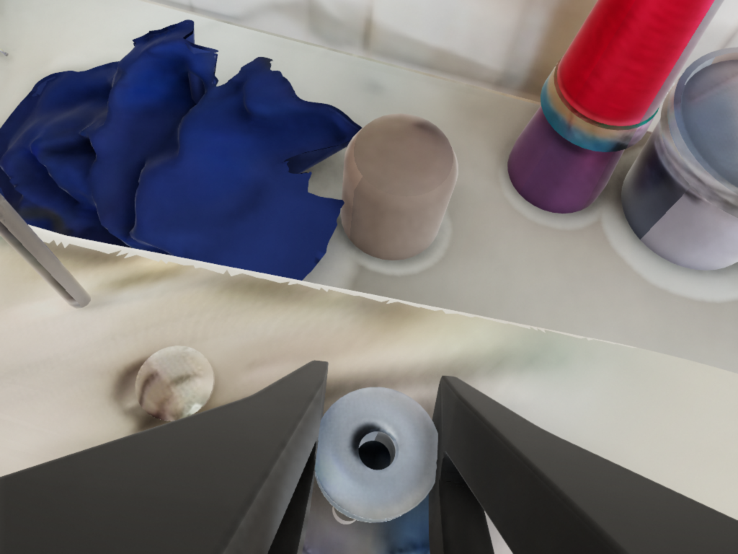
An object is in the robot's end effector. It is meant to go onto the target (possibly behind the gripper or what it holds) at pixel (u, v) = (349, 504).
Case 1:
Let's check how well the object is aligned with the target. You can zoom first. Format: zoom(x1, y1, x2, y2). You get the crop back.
zoom(290, 354, 490, 554)
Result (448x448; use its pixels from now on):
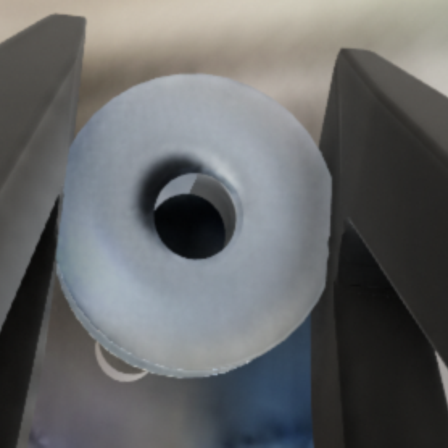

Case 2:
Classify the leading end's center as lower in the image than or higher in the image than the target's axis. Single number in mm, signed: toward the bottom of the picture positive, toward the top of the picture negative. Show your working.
Leading end at (186, 233), target at (132, 337)
Gap along the axis ≈ 8.9 mm
Pushed straight on, it lands at (178, 249)
Its miss has a component of 88.8 px toward the top of the picture
Scale that way ≈ 12.73 px/mm
Offset = 88.8 / 12.73 = 7.0 mm
=> -7.0

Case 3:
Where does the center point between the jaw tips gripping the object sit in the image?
(201, 104)

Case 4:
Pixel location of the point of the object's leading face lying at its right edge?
(319, 235)

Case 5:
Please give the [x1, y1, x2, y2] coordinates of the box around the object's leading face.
[52, 101, 317, 377]

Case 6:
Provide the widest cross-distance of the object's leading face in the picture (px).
278

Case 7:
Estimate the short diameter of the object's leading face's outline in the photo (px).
265

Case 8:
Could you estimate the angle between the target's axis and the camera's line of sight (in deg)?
5

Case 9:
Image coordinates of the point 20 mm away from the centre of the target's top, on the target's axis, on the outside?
(145, 315)

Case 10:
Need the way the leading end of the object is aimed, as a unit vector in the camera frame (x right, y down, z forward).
[-0.07, 0.42, 0.90]

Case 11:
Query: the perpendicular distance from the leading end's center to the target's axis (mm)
7.9
